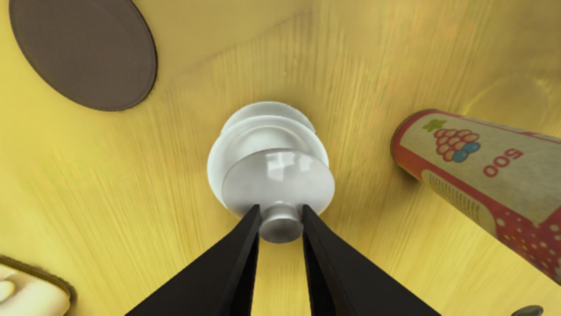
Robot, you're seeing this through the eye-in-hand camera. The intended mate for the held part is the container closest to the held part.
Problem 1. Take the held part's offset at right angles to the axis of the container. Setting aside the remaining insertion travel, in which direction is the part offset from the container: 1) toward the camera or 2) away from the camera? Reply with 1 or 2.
2
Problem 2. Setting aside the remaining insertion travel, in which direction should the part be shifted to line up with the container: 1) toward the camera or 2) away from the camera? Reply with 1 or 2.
1
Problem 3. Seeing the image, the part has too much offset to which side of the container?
The right
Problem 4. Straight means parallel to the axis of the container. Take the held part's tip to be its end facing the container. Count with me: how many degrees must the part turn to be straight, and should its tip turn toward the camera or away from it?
12.0 degrees, away from the camera.
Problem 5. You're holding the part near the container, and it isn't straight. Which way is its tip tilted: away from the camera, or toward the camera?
toward
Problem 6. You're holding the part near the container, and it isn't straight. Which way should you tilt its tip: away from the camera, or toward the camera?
away
